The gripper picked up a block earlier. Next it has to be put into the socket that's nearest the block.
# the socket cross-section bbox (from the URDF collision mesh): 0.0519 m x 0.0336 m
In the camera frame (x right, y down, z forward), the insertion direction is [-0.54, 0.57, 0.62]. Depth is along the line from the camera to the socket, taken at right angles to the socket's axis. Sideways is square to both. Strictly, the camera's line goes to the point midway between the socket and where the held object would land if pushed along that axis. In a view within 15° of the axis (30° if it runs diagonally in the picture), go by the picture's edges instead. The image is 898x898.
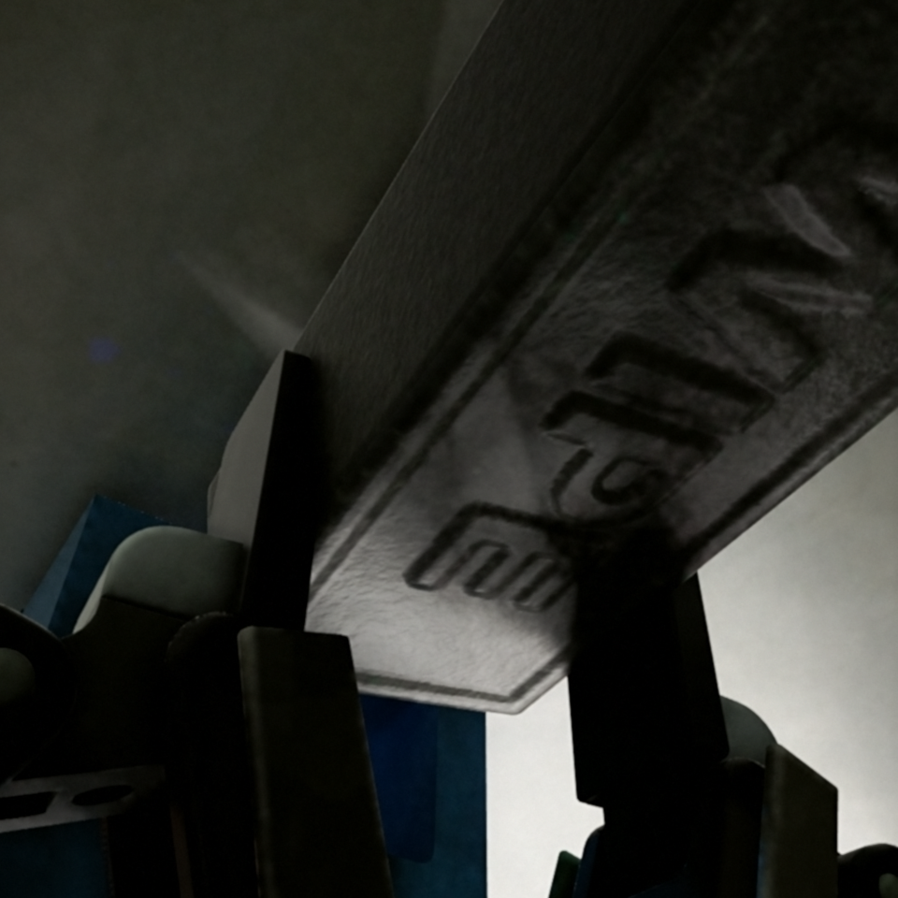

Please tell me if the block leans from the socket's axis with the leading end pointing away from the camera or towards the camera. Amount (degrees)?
Away, 0.8°

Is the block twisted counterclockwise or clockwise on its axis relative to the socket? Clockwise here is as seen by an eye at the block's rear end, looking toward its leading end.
Counterclockwise
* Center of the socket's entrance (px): (295, 715)
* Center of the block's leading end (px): (363, 605)

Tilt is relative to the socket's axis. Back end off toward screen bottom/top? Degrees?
Toward screen top, 3.5°

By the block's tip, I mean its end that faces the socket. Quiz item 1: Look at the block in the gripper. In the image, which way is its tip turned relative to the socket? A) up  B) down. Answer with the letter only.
B
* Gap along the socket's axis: 18.6 mm

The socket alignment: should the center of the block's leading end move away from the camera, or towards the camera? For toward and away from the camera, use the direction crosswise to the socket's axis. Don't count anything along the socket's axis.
Towards

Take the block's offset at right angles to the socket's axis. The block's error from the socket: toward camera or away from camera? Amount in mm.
Away from camera, 8.2 mm.

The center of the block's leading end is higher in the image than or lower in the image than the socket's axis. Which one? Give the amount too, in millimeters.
Higher, 5.3 mm

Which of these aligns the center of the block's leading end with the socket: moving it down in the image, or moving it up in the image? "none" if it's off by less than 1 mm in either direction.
Down
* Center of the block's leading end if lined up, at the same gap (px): (356, 661)
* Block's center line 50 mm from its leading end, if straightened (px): (577, 401)
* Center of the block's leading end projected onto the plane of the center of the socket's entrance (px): (304, 660)
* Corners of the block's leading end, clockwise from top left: (204, 487), (483, 551), (518, 721), (202, 677)
